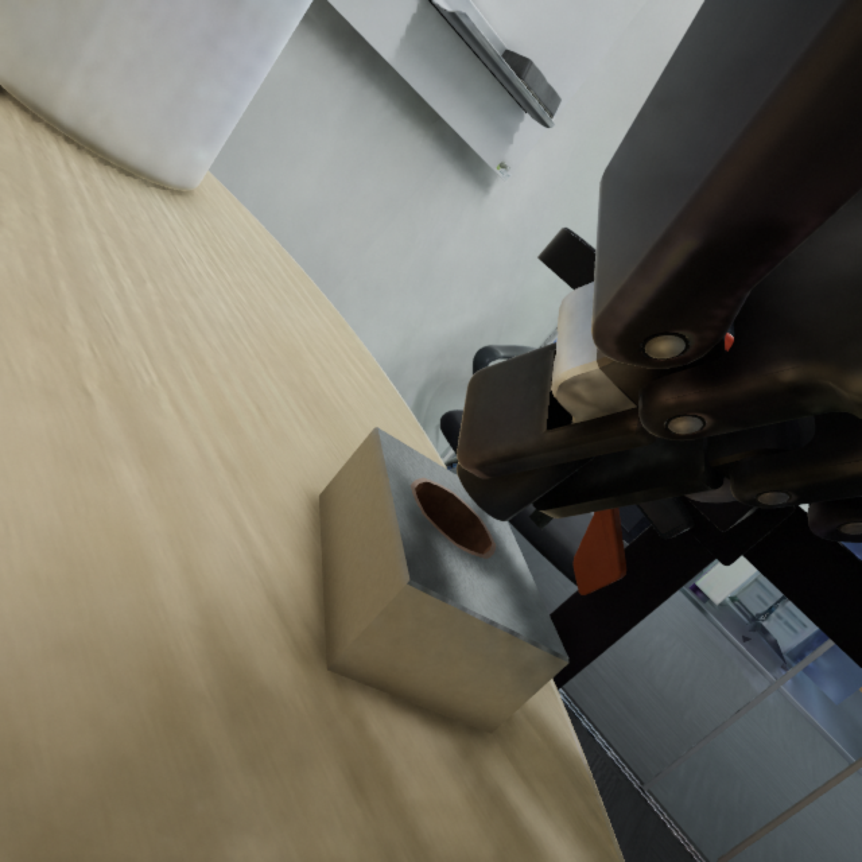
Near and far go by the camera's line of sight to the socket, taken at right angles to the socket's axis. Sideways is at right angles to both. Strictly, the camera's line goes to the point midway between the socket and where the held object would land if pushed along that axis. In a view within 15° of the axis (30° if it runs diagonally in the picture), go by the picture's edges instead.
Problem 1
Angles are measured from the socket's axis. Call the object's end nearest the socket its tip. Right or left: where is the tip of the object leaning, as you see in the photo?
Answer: left

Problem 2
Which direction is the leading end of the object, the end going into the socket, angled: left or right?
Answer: left

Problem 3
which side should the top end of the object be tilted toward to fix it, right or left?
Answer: left

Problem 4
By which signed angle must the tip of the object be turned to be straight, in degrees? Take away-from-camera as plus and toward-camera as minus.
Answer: -3°

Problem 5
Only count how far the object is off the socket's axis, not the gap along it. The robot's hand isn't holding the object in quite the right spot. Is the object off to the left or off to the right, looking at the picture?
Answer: It's off to the right.

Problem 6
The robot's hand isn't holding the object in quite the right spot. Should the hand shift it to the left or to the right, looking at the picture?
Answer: It should shift it to the left.
